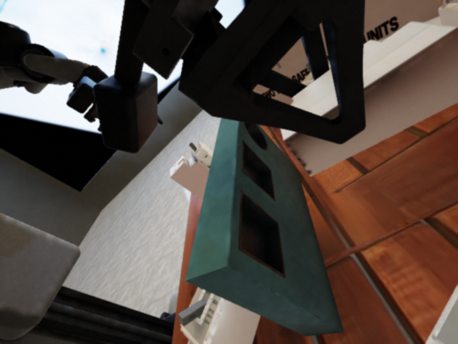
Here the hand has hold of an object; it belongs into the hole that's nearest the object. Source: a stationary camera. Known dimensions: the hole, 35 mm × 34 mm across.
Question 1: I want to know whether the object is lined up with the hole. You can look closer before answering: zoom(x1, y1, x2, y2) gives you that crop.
zoom(178, 0, 458, 280)
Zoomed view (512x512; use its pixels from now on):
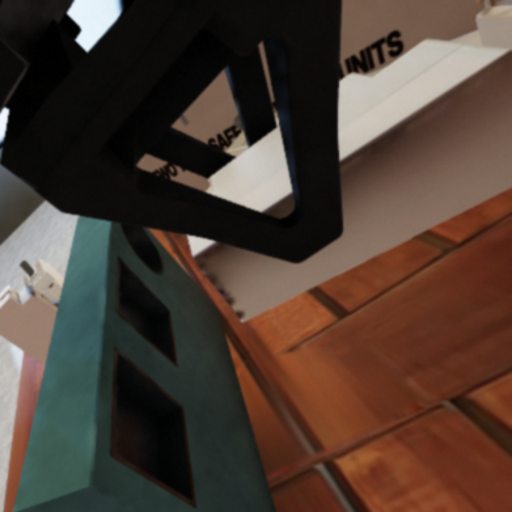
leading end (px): (209, 268)
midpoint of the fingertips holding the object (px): (291, 211)
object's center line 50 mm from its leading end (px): (356, 180)
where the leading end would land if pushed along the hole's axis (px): (144, 308)
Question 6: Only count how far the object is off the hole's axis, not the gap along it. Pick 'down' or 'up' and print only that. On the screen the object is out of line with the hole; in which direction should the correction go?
down
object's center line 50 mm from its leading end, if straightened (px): (355, 180)
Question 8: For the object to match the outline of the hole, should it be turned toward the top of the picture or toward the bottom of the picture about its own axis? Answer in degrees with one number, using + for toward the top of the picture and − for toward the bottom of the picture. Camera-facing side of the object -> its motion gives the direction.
-0.5
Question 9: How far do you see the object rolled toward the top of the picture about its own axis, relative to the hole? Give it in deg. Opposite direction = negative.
0.5
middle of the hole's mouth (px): (146, 310)
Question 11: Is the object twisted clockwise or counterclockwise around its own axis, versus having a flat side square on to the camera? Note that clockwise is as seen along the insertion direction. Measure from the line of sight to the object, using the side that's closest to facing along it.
counterclockwise
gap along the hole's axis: 30.3 mm
